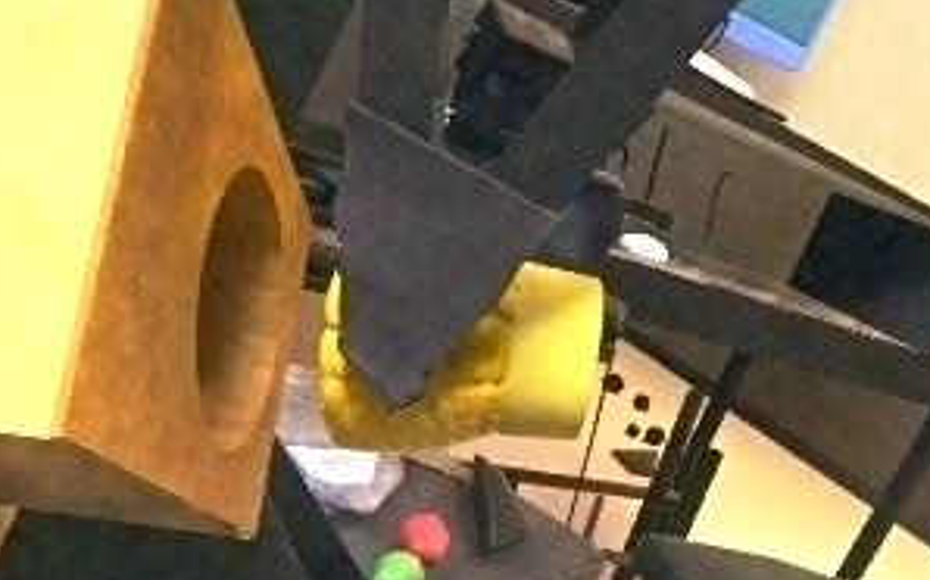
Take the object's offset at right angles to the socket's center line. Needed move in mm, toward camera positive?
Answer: 10.5 mm

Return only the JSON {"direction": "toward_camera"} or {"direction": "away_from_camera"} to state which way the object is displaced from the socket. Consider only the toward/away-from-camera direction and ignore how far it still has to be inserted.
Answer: {"direction": "away_from_camera"}
